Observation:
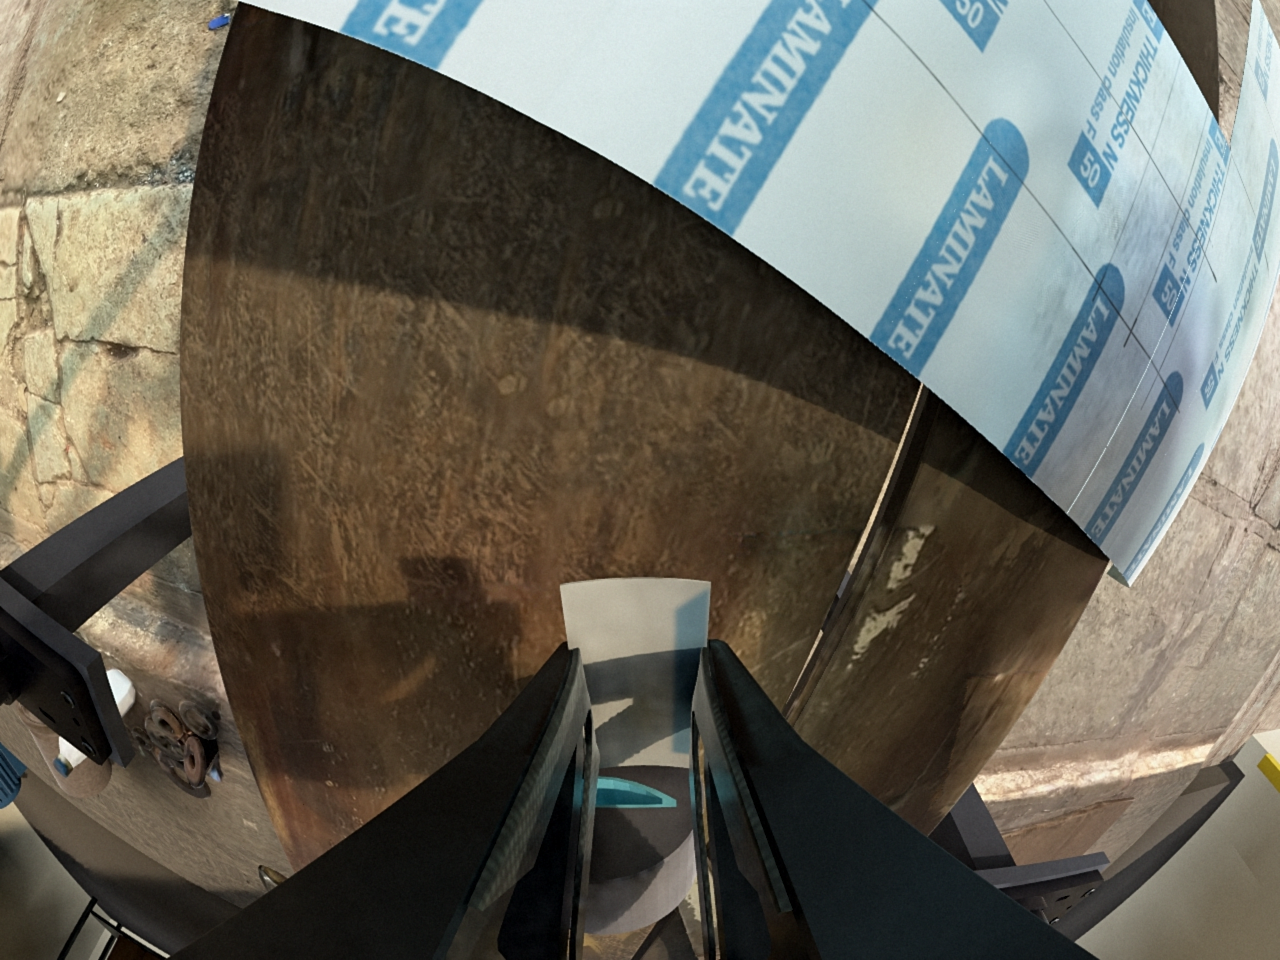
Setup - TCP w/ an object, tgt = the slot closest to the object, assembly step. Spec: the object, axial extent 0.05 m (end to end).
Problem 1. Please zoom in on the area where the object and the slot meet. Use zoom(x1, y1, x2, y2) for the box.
zoom(380, 560, 780, 960)
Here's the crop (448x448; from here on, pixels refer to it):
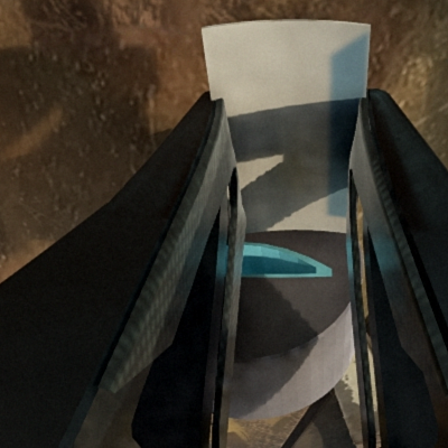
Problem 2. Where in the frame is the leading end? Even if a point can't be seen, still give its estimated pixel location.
x=293, y=232
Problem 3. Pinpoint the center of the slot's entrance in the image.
x=241, y=259
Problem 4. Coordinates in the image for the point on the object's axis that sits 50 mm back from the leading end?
x=285, y=23
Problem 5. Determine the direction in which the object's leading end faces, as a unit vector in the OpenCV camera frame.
[0.02, 0.89, 0.46]
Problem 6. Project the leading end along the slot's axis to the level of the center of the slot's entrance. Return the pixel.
x=294, y=246
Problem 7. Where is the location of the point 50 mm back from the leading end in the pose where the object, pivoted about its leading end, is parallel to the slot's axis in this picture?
x=284, y=1
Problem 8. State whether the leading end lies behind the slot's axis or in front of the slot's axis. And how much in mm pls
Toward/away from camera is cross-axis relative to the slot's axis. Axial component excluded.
behind, 2 mm
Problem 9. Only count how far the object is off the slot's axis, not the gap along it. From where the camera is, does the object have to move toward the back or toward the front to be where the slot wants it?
front
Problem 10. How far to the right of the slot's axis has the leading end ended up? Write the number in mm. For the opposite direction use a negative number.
10
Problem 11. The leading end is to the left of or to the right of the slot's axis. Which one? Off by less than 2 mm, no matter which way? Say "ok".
right
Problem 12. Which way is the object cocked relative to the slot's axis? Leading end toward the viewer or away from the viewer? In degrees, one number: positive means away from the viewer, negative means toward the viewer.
6.3
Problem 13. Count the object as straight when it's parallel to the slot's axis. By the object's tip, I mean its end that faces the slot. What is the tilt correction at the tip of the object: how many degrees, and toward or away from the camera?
6.3° toward the camera
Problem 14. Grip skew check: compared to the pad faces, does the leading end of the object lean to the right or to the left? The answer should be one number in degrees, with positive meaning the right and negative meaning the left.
0.0
